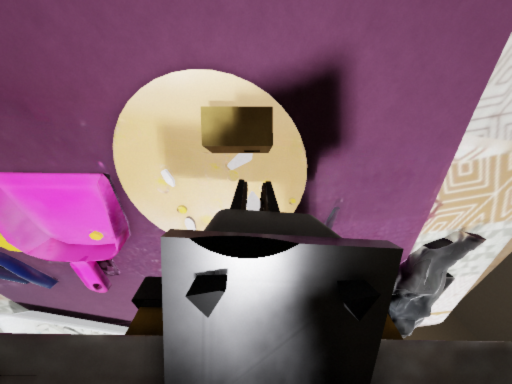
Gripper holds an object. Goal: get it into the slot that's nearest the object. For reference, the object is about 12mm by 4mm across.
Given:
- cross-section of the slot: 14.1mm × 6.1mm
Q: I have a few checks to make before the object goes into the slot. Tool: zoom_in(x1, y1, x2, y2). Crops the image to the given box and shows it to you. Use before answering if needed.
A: zoom_in(190, 130, 300, 240)
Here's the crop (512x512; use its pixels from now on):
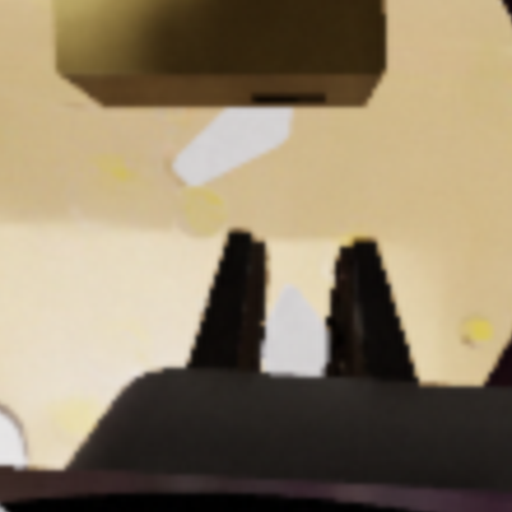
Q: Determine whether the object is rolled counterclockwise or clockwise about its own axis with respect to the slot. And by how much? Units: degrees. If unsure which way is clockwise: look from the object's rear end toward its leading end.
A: Can't tell exactly from this view: probably between 13° clockwise and 20° counterclockwise. I'd look again from closer, or from another side.
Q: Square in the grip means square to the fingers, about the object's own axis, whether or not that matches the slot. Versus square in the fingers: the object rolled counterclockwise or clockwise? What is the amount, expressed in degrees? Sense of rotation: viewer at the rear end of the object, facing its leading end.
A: Can't tell exactly from this view: somewhere between 19° clockwise and 14° counterclockwise. I'd look again from closer, or from another side.
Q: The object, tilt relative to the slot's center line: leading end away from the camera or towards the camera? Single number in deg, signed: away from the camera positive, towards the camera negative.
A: -1
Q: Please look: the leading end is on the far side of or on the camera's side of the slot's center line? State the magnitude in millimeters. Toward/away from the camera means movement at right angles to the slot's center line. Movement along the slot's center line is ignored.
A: Unclear from this view: probably between 23 mm to the camera's side and 5 mm to the camera's side. A closer look or another angle would help.
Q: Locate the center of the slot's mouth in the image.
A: (289, 98)
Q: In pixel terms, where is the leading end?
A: (290, 284)
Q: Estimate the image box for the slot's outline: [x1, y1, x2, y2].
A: [251, 94, 328, 102]
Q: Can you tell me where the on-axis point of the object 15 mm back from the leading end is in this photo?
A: (294, 367)
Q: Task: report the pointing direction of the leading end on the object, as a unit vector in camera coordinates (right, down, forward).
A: [-0.04, -1.00, -0.09]
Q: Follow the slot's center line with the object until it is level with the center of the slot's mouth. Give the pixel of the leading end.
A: (288, 88)
